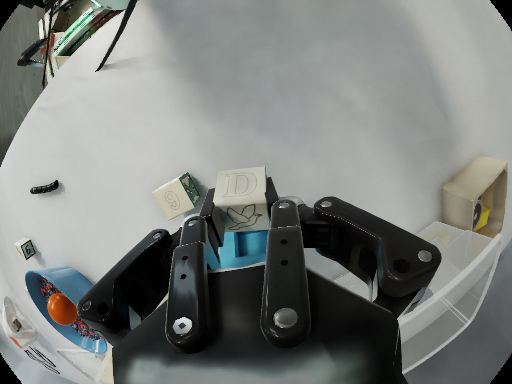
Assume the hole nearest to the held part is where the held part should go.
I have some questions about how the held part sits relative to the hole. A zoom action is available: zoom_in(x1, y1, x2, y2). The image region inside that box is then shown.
zoom_in(150, 150, 290, 290)
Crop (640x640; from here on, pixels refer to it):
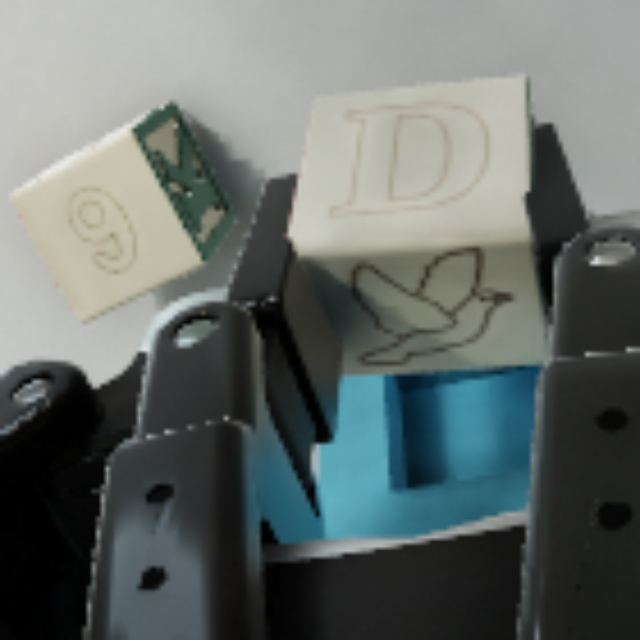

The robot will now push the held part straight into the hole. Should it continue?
Not yet. Swing the held part's rear end 6° away from the camera, pivoting on its leading end. Roll it 8° counterclockwise, as seen from its rear end. Move the held part 3.3 mm towards the camera. Then slide it straight in.

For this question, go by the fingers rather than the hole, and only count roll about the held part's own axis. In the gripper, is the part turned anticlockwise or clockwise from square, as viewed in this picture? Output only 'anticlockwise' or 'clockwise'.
clockwise

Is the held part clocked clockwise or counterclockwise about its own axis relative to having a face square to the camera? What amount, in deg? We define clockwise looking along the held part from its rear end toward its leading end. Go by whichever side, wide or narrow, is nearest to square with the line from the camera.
14° clockwise
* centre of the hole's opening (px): (478, 398)
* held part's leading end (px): (450, 293)
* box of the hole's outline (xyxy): [381, 312, 591, 493]
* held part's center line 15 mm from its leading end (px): (433, 229)
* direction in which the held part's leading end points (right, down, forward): [0.14, 0.68, 0.72]
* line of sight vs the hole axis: 38°
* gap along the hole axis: 22.4 mm
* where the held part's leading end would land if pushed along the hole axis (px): (476, 383)
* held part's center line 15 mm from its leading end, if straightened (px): (430, 221)
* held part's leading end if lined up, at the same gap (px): (453, 309)
